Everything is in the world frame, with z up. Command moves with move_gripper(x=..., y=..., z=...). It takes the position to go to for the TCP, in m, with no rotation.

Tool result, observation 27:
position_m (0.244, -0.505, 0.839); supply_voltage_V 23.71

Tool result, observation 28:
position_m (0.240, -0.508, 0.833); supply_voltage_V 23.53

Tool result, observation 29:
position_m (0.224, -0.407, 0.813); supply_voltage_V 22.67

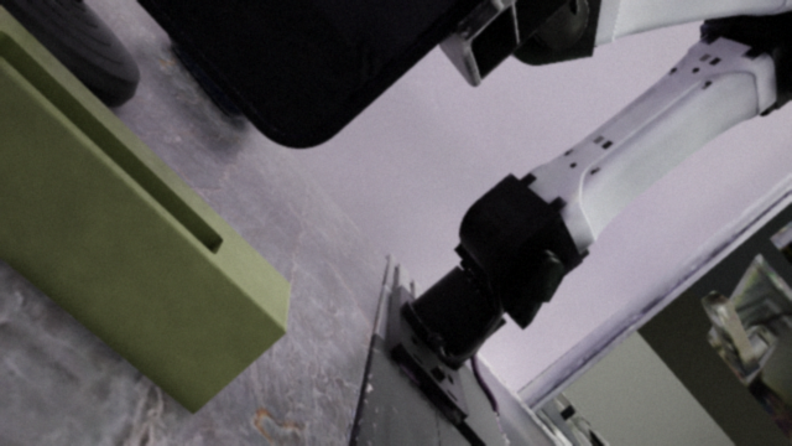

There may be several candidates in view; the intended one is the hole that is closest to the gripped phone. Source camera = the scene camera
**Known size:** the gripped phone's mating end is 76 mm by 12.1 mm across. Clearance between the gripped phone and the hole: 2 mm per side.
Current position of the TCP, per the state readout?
(0.224, -0.407, 0.813)
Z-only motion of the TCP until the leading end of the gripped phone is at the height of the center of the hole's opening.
move_gripper(x=0.224, y=-0.407, z=0.780)
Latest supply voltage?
22.67 V
